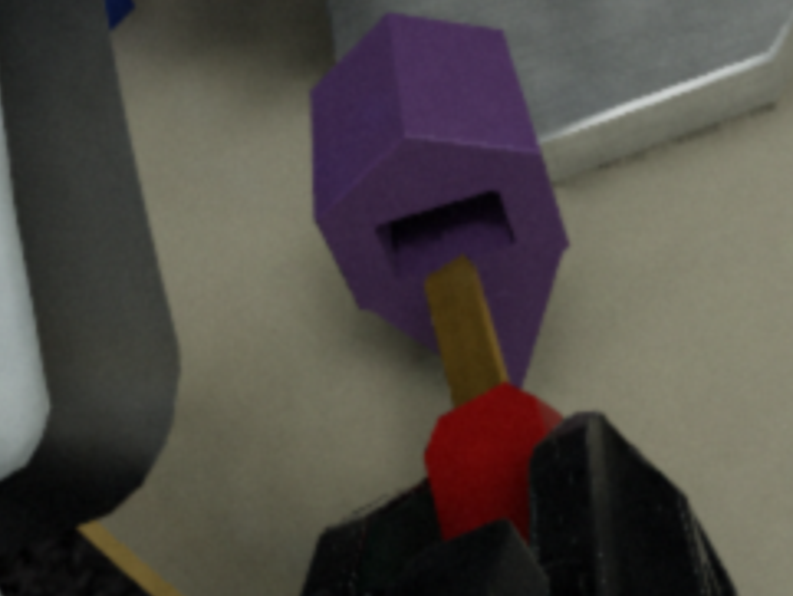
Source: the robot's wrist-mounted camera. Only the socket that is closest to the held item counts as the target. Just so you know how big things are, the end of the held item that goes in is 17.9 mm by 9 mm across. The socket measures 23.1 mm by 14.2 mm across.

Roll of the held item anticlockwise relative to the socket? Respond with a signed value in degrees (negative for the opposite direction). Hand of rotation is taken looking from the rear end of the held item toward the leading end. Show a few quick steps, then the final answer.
Across its leading end, its midline runs from (426, 278) to (467, 254)
Matched to the socket, that would run from (423, 274) to (471, 258)
So it's rolled about 19° anticlockwise
Final answer: 19
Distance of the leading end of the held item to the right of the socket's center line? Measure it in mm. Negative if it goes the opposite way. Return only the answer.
-0.8
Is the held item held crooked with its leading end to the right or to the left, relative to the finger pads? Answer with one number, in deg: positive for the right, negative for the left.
0
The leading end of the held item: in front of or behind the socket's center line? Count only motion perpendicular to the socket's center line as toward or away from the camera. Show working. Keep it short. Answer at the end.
Leading end at (447, 266), socket at (446, 235)
Gap along the axis ≈ 15.1 mm
Pushed straight in, it lands at (436, 208)
Its miss has a component of 28.3 px toward the viewer
Scale that way ≈ 4.23 px/mm
Offset = 28.3 / 4.23 = 6.7 mm
Final answer: In front
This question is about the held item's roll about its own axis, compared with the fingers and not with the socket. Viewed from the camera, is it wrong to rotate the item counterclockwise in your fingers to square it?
Yes
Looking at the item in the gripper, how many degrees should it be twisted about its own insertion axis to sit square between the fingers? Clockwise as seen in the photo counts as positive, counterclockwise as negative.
8°
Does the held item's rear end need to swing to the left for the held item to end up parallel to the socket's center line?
Yes
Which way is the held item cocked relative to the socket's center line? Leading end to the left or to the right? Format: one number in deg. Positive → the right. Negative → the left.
-3
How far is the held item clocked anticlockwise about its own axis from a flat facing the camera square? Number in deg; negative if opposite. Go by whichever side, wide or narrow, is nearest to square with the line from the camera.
25
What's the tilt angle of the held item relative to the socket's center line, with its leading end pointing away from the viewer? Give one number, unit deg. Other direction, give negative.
-7
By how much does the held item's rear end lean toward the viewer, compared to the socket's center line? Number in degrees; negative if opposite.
-7
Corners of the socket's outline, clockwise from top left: (372, 226), (497, 188), (517, 244), (397, 280)
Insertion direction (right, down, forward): [-0.17, -0.56, 0.81]
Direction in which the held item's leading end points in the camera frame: [-0.24, -0.64, 0.73]
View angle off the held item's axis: 51°
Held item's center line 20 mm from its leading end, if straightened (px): (463, 355)
